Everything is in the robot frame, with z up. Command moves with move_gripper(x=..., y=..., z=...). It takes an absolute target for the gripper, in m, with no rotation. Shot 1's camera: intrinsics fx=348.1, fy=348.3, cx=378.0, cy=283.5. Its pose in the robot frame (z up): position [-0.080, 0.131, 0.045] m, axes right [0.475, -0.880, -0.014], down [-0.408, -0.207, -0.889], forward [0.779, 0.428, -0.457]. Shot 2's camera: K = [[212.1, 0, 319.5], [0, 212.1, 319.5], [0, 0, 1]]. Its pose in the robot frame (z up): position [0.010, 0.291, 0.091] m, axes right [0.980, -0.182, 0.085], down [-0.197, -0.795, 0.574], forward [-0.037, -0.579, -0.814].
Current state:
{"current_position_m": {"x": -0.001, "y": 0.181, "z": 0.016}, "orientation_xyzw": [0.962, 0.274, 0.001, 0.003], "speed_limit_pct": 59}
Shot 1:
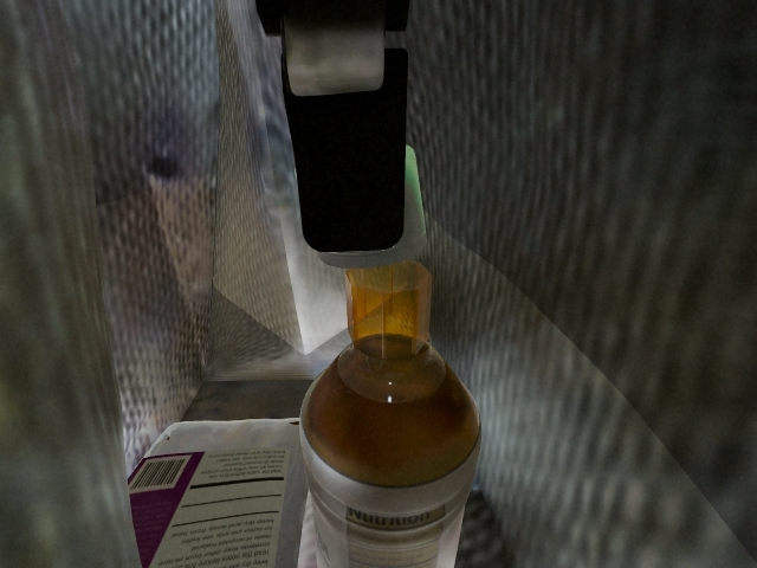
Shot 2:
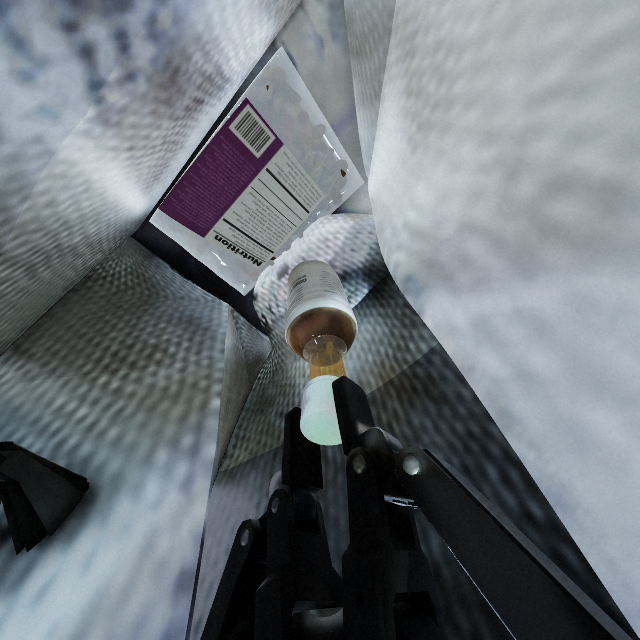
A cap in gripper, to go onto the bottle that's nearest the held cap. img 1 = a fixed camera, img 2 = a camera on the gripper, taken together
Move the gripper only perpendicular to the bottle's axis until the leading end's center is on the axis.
move_gripper(x=0.001, y=0.177, z=0.016)
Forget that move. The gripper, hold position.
move_gripper(x=-0.001, y=0.181, z=0.016)
